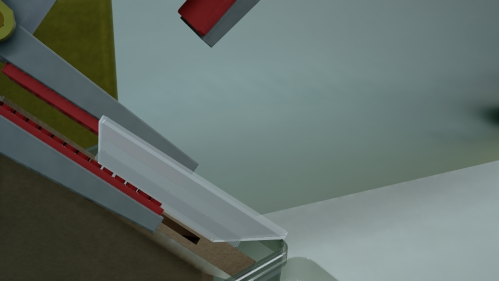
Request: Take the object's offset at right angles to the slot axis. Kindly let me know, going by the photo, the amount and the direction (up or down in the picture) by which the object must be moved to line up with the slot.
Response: Down, 1.2 mm
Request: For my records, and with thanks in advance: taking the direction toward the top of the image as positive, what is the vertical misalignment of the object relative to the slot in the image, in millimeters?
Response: +1.2 mm
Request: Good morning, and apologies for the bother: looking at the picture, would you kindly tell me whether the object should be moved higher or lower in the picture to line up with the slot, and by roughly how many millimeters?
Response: Lower, by 1.2 mm
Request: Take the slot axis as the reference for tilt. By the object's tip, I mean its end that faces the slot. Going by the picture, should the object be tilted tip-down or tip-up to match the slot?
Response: tip-up
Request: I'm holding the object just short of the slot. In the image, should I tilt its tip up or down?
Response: Up
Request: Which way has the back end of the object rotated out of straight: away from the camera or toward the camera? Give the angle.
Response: Toward the camera, 13°
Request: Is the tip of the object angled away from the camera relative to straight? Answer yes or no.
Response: yes
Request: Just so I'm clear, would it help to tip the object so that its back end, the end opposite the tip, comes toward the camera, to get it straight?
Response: No
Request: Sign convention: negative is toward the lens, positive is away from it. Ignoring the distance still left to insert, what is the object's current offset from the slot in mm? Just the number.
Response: 1.9
